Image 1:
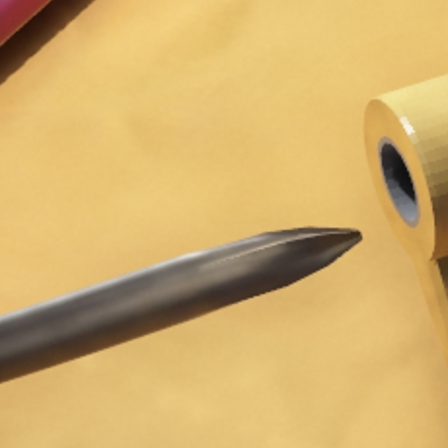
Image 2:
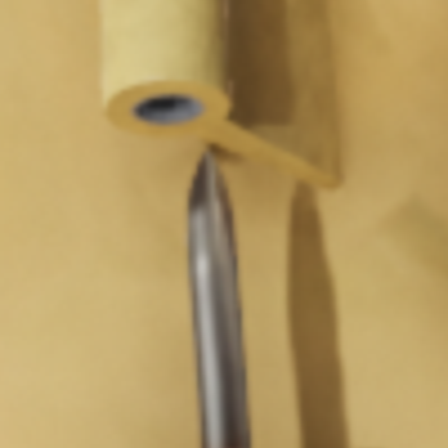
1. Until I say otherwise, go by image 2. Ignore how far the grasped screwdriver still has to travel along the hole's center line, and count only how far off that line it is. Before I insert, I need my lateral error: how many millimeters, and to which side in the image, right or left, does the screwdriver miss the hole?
4.7 mm, right
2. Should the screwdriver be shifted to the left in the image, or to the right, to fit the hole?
It should be shifted to the left.
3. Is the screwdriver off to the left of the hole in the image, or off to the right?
It's off to the right.
